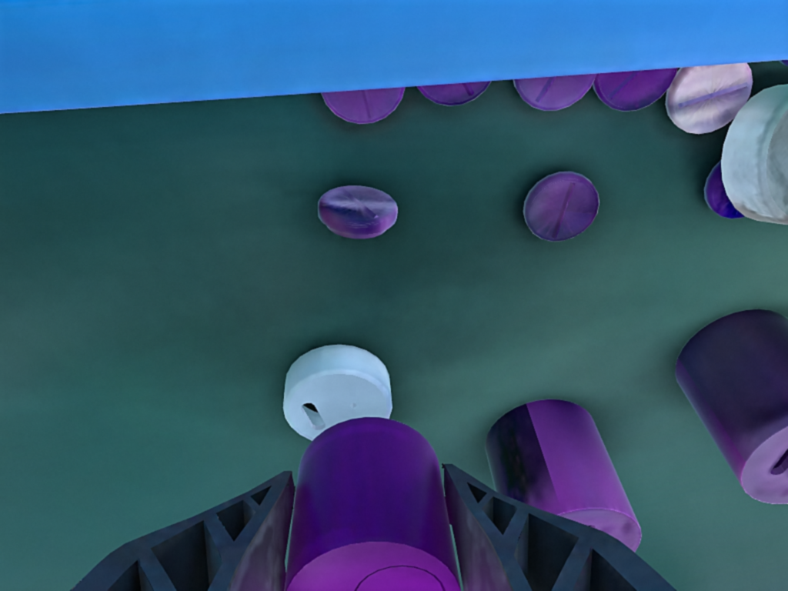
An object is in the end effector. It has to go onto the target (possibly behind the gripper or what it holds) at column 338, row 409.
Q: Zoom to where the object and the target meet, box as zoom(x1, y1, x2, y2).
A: zoom(180, 231, 540, 591)
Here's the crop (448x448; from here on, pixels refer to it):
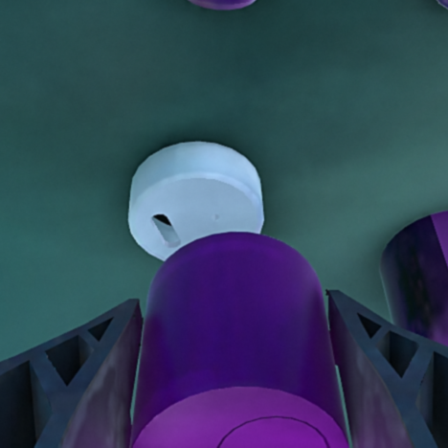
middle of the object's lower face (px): (235, 302)
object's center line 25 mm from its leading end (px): (239, 434)
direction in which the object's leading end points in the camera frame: [-0.05, -0.43, 0.90]
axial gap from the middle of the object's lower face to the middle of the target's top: 15.1 mm
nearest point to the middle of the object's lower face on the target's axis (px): (197, 294)
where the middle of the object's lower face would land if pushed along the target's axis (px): (231, 230)
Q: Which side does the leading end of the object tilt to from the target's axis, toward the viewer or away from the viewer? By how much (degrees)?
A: away, 11°
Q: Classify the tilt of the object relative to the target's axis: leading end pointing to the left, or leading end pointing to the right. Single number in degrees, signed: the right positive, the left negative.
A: +1
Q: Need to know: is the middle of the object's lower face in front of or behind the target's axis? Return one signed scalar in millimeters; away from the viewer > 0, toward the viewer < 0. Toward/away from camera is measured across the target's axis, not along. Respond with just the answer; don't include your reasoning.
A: +2.4
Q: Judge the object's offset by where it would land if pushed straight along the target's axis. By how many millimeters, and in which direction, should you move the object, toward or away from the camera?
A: 2.4 mm toward the camera
